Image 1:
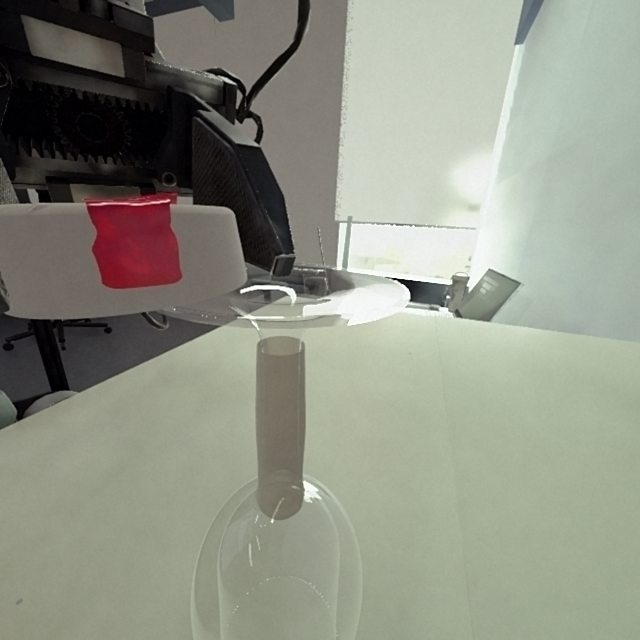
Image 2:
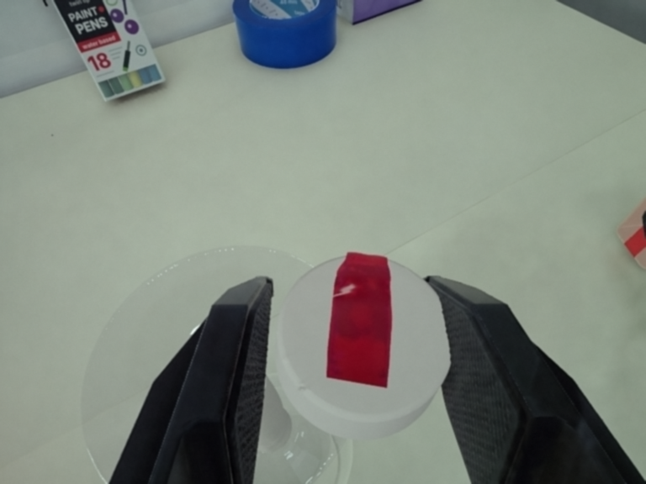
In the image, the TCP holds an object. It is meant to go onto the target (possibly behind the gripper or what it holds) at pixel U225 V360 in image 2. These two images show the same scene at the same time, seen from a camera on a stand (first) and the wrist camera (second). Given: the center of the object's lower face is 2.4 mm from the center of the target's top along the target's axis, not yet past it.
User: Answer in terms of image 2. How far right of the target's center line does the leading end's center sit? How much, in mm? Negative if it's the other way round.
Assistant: 32
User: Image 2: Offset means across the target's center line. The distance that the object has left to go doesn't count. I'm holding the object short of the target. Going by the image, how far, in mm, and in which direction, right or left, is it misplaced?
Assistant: 32 mm, right
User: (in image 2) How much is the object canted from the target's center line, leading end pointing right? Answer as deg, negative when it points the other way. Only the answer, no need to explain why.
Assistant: -3
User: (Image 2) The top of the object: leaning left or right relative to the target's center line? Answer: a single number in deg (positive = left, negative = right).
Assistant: -3
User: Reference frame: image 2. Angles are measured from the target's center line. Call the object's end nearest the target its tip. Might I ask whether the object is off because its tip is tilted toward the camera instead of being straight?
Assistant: No
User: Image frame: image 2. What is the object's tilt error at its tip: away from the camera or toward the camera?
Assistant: The tip is off by 2° away from the camera.
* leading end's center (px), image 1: (145, 286)
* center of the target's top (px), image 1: (281, 282)
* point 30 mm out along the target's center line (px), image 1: (282, 162)
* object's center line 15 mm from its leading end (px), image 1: (127, 206)
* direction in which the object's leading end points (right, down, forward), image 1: [0.01, 0.94, 0.34]
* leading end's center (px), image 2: (358, 350)
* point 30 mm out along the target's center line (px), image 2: (190, 305)
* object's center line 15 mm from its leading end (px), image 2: (365, 325)
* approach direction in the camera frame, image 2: [0.03, 0.58, 0.82]
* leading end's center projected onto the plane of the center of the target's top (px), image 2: (358, 353)
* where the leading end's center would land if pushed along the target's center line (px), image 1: (147, 297)
